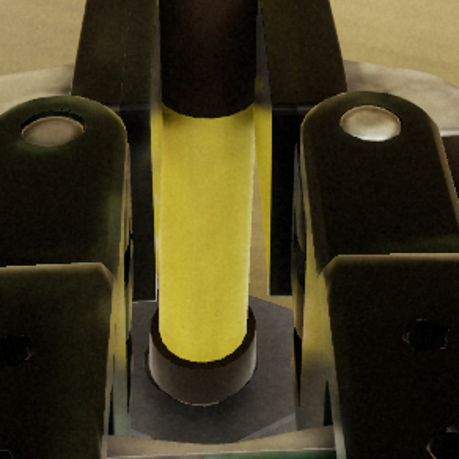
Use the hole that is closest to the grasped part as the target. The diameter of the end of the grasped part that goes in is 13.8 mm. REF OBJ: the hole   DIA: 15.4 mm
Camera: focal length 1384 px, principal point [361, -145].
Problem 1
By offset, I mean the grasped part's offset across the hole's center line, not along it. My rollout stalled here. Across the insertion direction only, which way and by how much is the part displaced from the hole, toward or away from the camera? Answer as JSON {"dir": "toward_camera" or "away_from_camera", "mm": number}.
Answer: {"dir": "toward_camera", "mm": 5.0}
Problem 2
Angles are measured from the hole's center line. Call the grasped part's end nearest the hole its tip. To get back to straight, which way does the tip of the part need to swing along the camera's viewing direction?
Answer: Toward the camera
